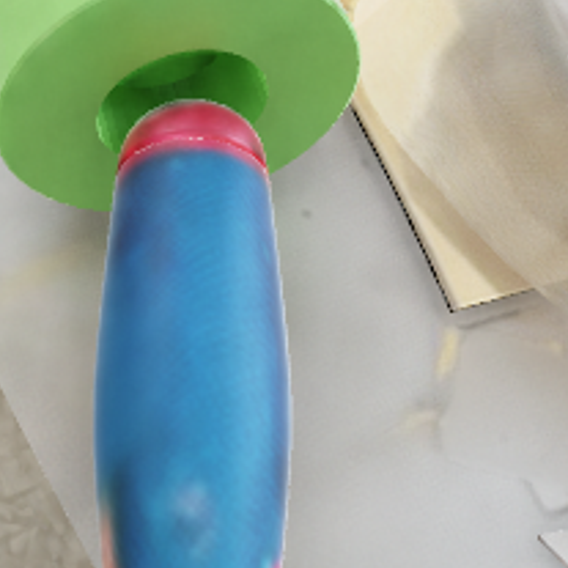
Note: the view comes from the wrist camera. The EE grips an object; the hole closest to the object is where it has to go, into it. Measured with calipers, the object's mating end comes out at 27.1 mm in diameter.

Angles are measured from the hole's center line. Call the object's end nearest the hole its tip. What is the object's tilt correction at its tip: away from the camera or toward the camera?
The tip needs 7° toward the camera.
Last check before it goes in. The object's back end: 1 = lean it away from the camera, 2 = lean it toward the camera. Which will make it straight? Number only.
1
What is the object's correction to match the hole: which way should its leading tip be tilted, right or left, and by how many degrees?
Left, 13 degrees
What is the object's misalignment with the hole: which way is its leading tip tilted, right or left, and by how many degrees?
Right, 13 degrees
